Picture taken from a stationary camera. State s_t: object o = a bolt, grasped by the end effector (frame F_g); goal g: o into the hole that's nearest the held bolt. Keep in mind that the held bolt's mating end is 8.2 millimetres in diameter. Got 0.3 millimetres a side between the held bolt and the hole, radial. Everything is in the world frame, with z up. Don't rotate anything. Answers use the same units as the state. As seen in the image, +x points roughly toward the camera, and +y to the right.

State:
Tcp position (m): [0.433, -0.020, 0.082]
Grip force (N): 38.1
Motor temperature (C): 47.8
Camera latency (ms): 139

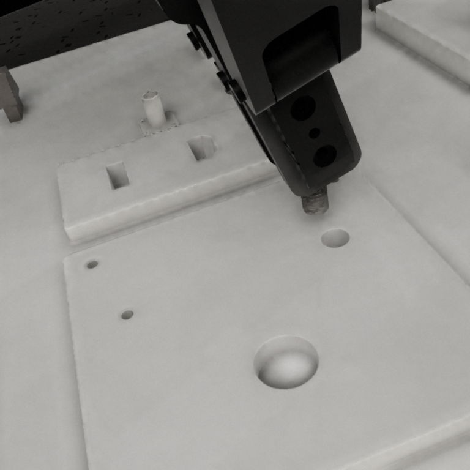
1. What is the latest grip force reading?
38.1 N
